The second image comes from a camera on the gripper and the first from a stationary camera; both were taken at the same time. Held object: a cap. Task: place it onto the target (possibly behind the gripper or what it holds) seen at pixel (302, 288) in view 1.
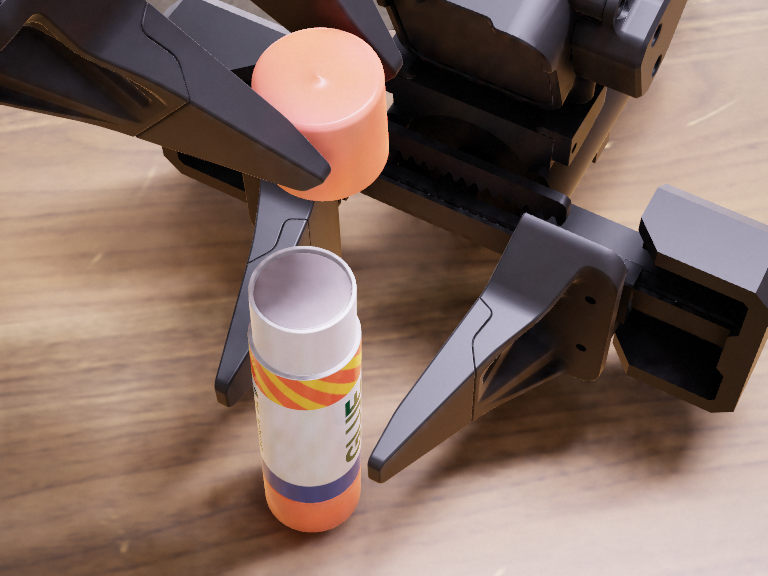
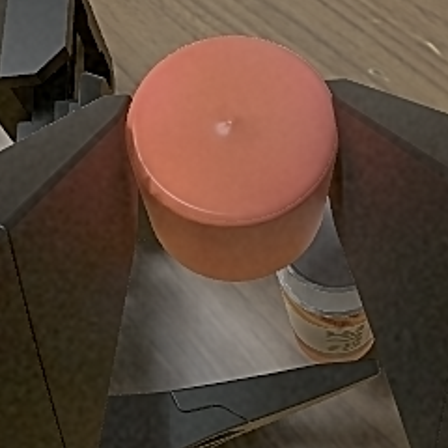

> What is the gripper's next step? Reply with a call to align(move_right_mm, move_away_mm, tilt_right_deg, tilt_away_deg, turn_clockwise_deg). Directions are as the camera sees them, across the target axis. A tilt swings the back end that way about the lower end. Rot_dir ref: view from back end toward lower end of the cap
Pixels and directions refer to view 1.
align(-6.4, -14.8, 3, 5, 0)
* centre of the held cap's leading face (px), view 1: [325, 148]
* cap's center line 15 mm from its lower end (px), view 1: [320, 106]
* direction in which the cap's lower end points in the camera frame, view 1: [0.03, 0.51, 0.86]
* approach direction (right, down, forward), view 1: [-0.01, 0.59, 0.81]
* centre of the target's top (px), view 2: [337, 230]
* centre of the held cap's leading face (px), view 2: [236, 196]
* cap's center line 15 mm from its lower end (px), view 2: [233, 155]
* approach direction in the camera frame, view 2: [0.18, 0.47, 0.86]
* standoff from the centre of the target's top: 30.3 mm
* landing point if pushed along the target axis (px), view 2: [256, 252]
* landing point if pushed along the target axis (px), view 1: [327, 235]
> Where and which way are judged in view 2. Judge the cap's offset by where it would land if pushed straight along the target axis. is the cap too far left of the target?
yes
